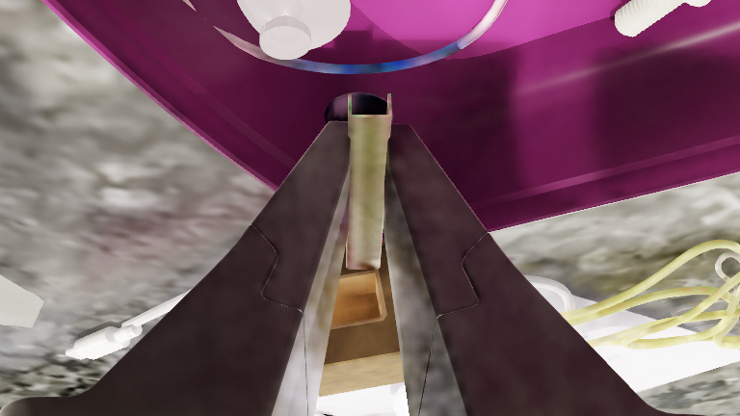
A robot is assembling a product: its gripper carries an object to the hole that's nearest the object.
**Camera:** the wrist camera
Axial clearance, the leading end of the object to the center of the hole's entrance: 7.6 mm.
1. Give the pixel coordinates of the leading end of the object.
(362, 258)
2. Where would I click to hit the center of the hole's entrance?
(350, 299)
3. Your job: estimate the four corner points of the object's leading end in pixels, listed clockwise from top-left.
(346, 248), (379, 248), (380, 269), (346, 269)
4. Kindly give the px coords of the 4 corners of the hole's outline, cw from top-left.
(318, 282), (375, 272), (383, 317), (325, 327)
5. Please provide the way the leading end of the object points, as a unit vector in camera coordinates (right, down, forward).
[-0.03, 0.56, 0.83]
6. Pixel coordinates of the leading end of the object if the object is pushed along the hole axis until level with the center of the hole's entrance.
(364, 274)
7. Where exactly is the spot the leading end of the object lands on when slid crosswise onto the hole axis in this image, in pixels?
(348, 284)
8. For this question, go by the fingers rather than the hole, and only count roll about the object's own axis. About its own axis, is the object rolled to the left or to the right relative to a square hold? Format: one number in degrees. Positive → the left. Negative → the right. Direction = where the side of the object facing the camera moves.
-2
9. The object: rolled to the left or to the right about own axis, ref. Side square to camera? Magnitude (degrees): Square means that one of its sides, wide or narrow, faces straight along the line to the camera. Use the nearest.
3° right
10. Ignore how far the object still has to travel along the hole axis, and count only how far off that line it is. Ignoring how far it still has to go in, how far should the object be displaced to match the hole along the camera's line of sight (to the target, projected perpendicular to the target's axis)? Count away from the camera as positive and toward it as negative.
-6 mm
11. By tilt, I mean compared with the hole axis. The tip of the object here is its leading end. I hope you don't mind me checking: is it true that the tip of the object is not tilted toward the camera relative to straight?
No
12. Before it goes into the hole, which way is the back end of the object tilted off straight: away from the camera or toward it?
The back end is tilted 4° away from the camera.
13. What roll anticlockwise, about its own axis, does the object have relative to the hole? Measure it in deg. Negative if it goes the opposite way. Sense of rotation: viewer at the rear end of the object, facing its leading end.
-9
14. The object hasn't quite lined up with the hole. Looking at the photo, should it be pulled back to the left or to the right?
It should be pulled back to the left.
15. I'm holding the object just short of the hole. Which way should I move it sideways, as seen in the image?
Left.
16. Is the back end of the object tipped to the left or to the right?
right
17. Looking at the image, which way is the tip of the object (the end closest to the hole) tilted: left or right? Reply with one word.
left
